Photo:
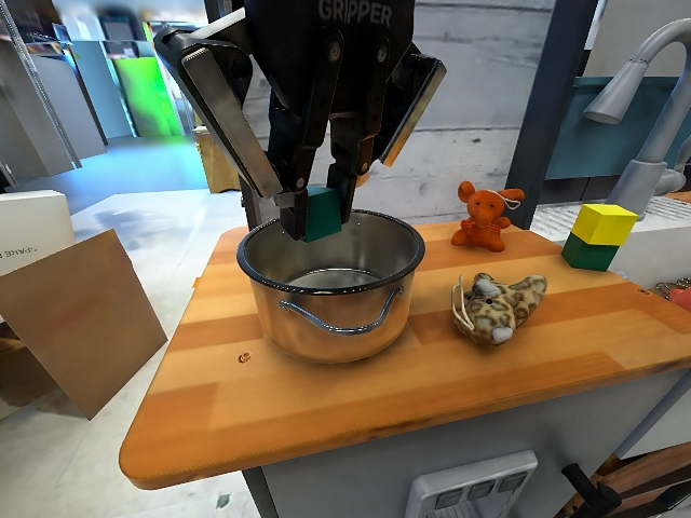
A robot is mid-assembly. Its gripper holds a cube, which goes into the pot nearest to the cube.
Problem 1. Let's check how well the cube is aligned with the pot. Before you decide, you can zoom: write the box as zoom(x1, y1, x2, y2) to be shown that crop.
zoom(140, 20, 540, 420)
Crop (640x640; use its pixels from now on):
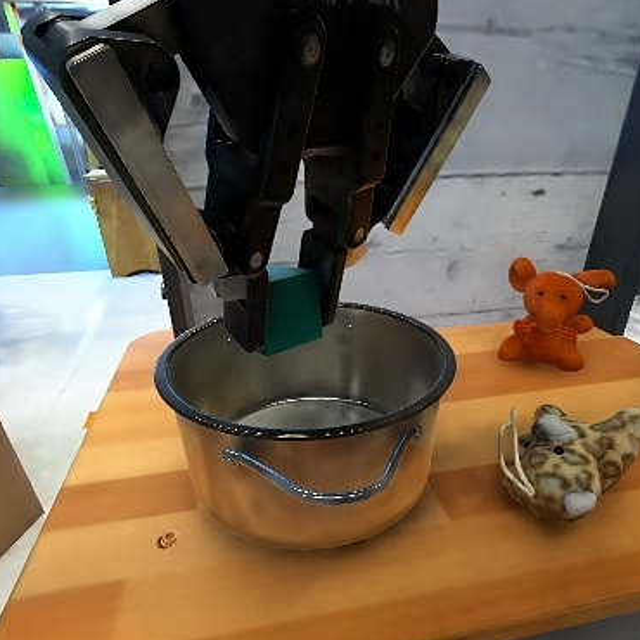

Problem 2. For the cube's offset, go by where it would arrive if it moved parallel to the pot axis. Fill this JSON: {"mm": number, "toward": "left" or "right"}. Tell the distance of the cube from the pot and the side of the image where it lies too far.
{"mm": 13, "toward": "left"}

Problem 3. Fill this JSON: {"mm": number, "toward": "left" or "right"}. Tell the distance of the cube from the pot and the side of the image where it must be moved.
{"mm": 13, "toward": "right"}

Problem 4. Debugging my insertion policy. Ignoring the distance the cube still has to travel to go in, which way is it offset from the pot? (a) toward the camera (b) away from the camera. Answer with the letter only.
b

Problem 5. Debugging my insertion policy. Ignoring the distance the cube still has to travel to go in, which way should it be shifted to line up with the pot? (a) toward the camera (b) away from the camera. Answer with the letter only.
a

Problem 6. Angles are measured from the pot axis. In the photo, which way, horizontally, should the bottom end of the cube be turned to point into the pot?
Left

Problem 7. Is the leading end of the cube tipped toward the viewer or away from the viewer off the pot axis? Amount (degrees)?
5° toward

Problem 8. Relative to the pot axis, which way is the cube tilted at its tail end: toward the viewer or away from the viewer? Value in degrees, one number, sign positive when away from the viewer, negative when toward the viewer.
5

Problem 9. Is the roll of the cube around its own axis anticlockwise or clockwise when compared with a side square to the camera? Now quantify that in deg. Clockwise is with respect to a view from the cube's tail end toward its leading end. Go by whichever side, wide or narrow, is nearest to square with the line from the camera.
30° anticlockwise
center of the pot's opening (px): x=306, y=348
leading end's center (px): x=277, y=339
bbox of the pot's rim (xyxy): [166, 303, 443, 428]
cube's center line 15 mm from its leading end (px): x=272, y=306
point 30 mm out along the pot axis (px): x=303, y=282
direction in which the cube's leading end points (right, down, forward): [0.09, 0.90, 0.43]
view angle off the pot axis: 65°
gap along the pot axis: 4 mm
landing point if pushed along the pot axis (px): x=278, y=347
